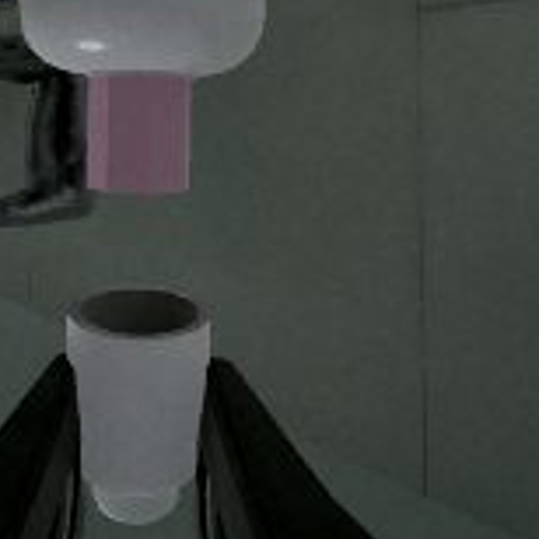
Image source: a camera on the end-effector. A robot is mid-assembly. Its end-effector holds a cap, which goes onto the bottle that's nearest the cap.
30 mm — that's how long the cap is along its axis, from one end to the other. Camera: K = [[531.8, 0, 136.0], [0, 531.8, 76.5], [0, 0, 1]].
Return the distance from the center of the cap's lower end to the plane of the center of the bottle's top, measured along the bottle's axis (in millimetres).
19.6 mm
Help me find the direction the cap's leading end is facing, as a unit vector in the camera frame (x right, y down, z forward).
[0.02, -1.00, 0.05]
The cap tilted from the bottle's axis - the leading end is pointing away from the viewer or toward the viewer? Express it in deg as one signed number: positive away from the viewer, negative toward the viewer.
-1
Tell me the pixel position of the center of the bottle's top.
(138, 186)
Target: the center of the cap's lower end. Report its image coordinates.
(139, 309)
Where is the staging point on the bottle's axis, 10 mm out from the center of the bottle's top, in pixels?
(137, 243)
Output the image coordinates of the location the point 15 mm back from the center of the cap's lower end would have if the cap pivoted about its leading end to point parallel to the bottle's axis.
(137, 402)
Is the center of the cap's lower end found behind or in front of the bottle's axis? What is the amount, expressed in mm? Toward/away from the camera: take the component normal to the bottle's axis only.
Can't tell exactly from this view: somewhere between 16.0 mm in front and 2.0 mm behind. I'd look again from closer, or from another side.
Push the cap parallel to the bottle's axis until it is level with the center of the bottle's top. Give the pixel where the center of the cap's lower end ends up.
(141, 190)
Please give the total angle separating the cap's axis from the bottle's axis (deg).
1°
